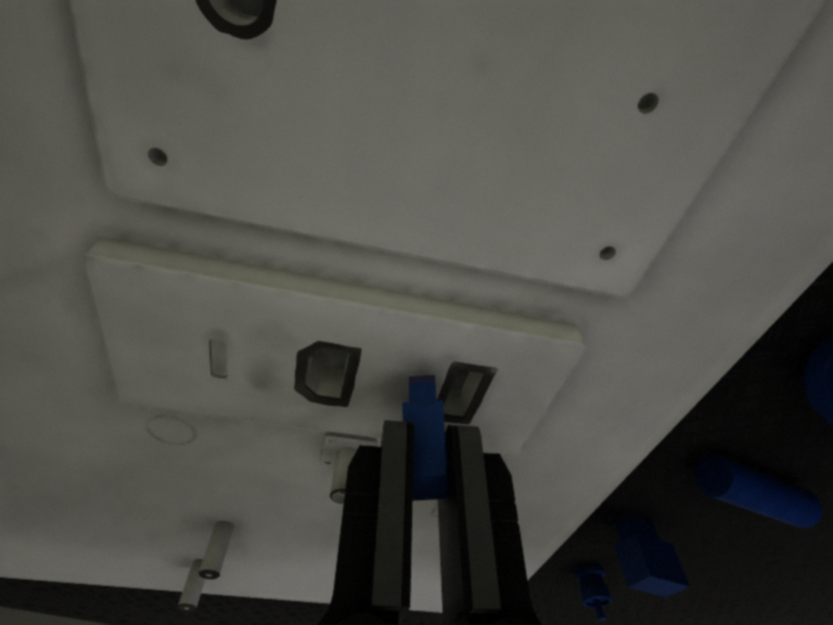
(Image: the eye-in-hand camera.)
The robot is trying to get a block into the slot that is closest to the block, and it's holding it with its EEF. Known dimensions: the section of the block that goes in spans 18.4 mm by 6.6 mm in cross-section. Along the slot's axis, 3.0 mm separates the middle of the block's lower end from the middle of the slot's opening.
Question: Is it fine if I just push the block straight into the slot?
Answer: Not yet. Roll the block 18° clockwise, as seen from its back end. Move the block 10 mm to the right and 3 mm away from the viewer. Then slide it straight in.

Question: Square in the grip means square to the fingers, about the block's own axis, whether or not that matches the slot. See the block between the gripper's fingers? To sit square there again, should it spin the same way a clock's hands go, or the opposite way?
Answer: It should spin the same way as a clock's hands, by 11°.

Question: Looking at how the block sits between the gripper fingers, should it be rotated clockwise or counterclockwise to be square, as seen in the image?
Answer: Clockwise
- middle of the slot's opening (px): [461, 395]
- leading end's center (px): [424, 399]
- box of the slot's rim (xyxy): [440, 370, 483, 417]
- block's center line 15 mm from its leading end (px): [426, 447]
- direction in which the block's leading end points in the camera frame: [-0.01, -0.63, 0.78]
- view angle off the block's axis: 49°
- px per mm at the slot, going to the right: 3.7
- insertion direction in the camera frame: [-0.01, -0.64, 0.77]
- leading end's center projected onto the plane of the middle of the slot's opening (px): [424, 390]
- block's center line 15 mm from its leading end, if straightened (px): [425, 447]
